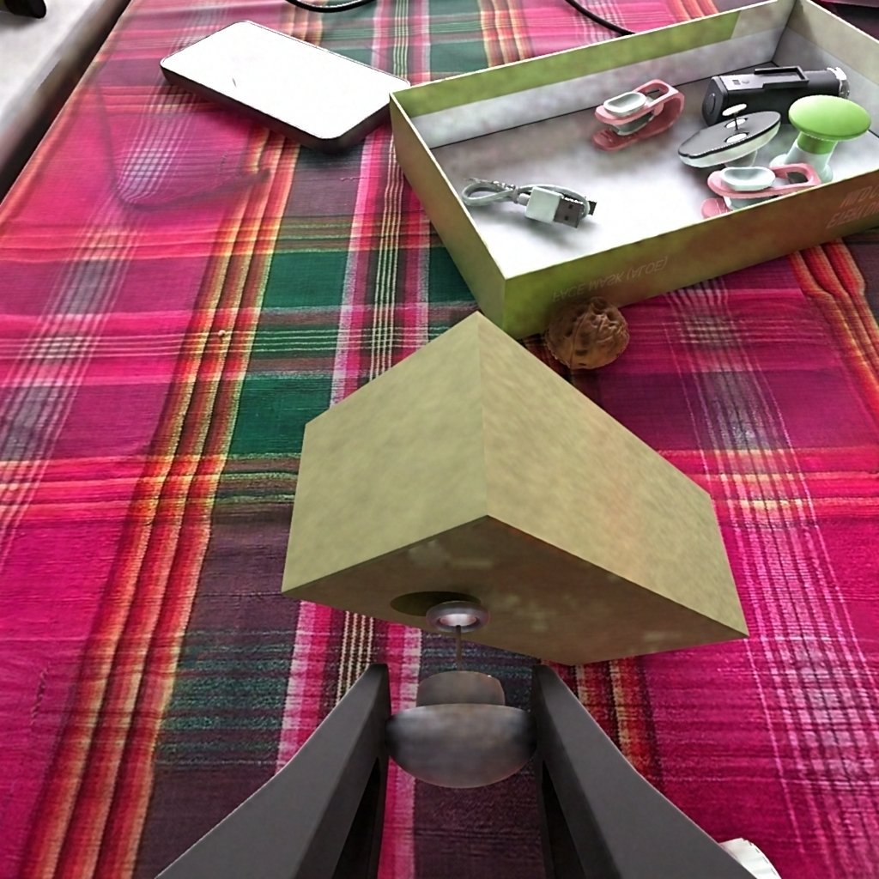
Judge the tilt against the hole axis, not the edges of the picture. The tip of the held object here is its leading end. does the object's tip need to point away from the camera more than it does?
no
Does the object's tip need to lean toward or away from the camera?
It needs to lean toward the camera.
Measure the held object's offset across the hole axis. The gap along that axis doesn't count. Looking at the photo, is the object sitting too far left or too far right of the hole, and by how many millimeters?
Too far right, 4.4 mm
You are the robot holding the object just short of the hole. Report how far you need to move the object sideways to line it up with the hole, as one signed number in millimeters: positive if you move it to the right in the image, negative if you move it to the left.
-4.4 mm
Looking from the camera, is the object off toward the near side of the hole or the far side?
Near side
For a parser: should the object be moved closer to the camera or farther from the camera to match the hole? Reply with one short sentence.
It should be moved farther from the camera.
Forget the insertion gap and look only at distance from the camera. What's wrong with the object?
Too close to the camera.
